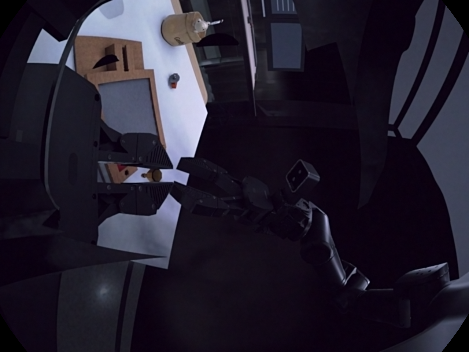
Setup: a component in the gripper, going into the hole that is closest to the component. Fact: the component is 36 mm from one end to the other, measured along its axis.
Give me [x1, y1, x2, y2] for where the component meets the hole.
[90, 110, 190, 210]
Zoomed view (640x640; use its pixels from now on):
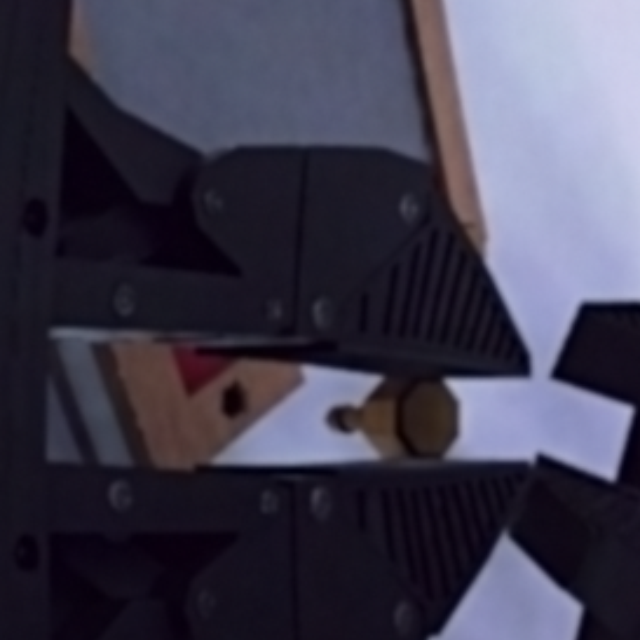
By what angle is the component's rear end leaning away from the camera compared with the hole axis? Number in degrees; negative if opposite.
-19.3
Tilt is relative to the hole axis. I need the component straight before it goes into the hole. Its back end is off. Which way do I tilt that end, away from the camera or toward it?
Away from the camera.
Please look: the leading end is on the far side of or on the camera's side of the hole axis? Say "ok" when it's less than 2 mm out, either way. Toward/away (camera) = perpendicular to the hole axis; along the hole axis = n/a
Camera's side
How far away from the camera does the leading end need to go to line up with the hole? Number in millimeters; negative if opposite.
2.8
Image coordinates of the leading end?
[328, 419]
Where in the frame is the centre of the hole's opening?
[235, 402]
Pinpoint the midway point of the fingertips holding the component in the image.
[461, 418]
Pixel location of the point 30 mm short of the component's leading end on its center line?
[411, 418]
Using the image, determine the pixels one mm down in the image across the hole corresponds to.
4.6
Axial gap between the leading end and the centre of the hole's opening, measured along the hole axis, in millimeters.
30.0 mm
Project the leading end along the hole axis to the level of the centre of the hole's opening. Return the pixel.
[226, 416]
